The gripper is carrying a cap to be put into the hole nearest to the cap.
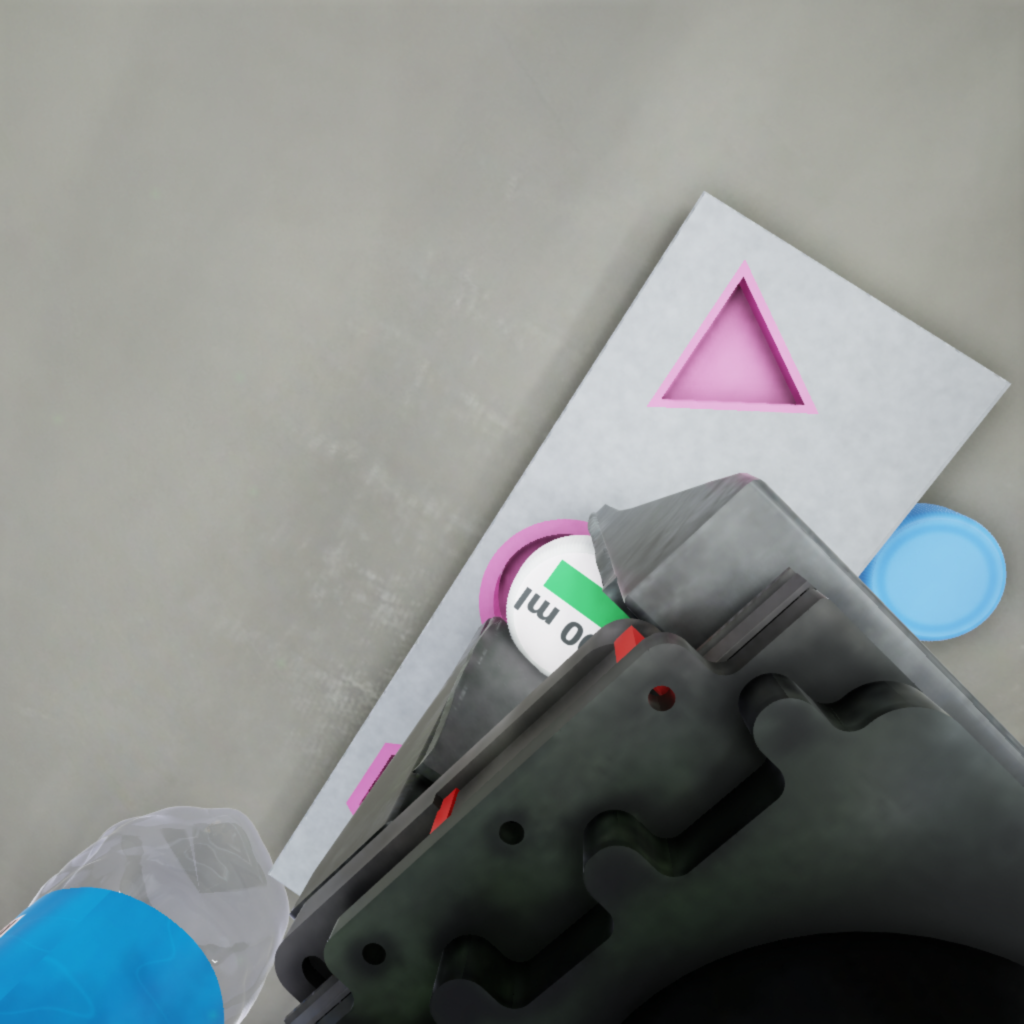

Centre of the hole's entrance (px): (566, 606)
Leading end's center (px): (580, 603)
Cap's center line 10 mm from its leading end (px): (578, 613)
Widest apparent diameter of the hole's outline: 149 px
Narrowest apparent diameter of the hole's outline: 141 px
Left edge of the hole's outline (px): (494, 589)
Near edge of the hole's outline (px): (582, 536)
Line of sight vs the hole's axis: 17.5 degrees
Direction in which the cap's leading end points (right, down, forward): [0.15, -0.10, 0.98]
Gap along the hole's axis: 11.2 mm
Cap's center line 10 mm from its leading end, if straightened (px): (578, 616)
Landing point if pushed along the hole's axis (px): (583, 590)

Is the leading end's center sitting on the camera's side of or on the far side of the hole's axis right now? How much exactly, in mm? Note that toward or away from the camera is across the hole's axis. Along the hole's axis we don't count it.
5.1 mm to the camera's side

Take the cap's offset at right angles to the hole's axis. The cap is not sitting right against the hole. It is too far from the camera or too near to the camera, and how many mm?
Too near to the camera, by 5.1 mm.

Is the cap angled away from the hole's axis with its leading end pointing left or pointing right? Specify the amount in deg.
1.0 degrees right
